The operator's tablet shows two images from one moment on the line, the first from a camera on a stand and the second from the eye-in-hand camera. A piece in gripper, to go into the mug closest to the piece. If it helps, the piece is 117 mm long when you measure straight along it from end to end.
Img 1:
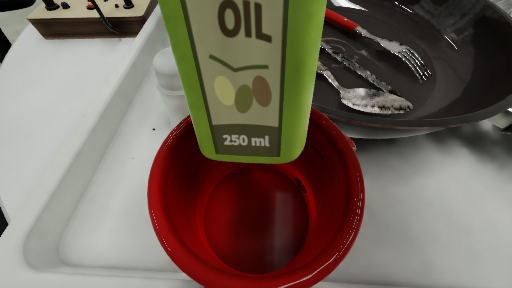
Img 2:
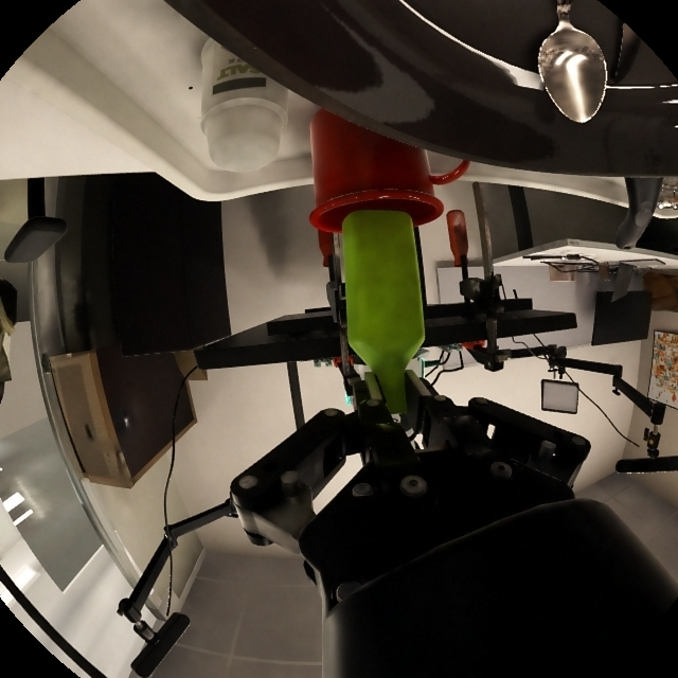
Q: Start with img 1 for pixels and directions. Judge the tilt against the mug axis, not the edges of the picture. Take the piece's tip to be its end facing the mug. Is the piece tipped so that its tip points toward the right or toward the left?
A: Its tip points toward the right.

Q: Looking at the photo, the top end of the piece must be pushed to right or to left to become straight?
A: right

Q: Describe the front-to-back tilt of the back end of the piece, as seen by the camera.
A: Leaning away from the camera

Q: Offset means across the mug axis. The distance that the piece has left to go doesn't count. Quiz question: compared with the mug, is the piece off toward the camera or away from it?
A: Away from it

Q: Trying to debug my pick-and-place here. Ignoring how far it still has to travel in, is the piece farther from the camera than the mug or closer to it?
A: Farther

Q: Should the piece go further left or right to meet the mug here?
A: right

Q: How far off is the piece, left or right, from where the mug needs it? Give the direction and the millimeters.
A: 1.4 mm left
